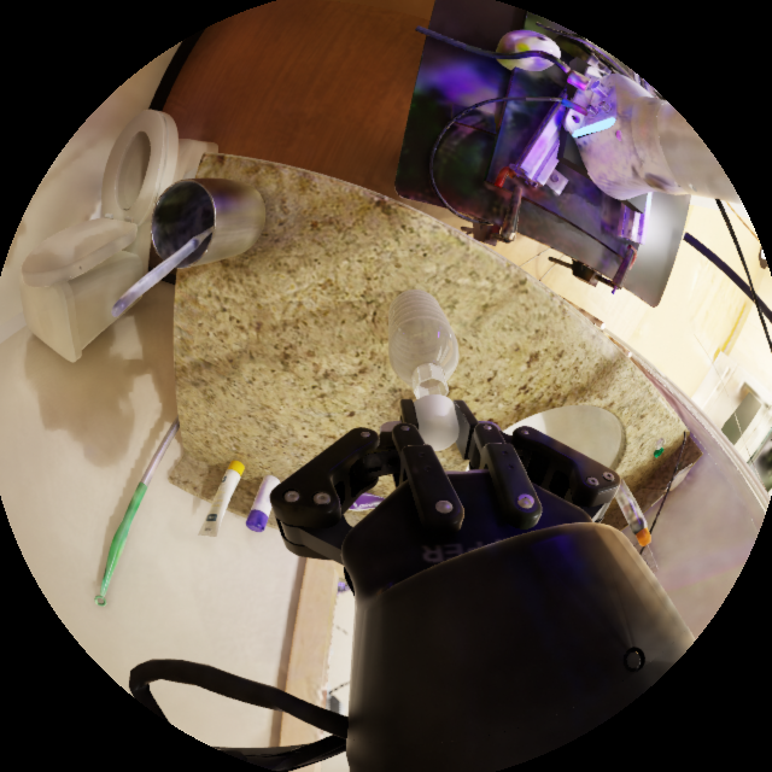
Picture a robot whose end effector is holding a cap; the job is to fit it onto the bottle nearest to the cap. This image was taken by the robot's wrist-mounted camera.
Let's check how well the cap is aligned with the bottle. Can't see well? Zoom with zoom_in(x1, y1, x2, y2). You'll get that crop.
zoom_in(360, 320, 490, 450)
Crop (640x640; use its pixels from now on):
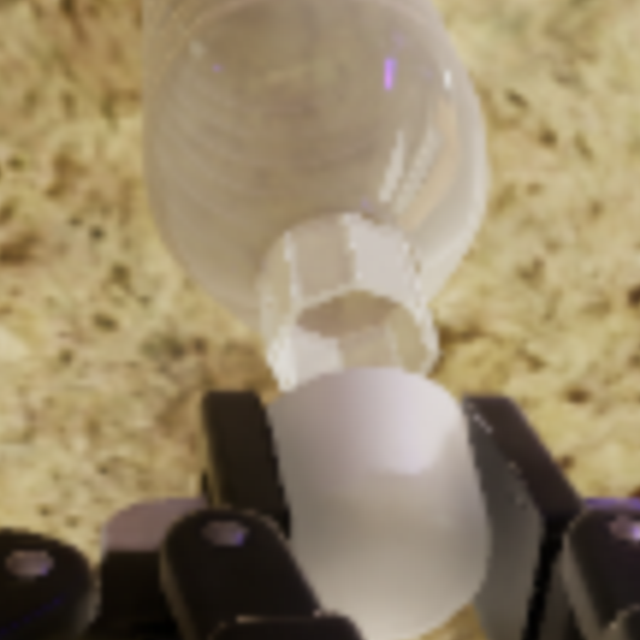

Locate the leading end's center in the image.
(356, 449)

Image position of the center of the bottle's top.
(353, 354)

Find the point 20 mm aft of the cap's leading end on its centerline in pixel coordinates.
(377, 571)

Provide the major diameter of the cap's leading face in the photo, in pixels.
225 px

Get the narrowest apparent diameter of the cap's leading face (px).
156 px

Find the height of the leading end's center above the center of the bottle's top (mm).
13.9 mm

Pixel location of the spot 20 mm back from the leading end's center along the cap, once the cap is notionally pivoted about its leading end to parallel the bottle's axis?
(374, 557)

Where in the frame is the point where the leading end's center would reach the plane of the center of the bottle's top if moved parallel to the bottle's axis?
(345, 384)

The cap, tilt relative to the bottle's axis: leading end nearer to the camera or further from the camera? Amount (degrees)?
Nearer, 7°

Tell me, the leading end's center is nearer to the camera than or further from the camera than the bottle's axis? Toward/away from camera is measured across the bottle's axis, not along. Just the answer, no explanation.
Further

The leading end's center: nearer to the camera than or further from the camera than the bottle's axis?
Further

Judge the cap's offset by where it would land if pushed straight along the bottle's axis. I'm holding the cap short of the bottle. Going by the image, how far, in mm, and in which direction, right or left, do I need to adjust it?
1.8 mm, right
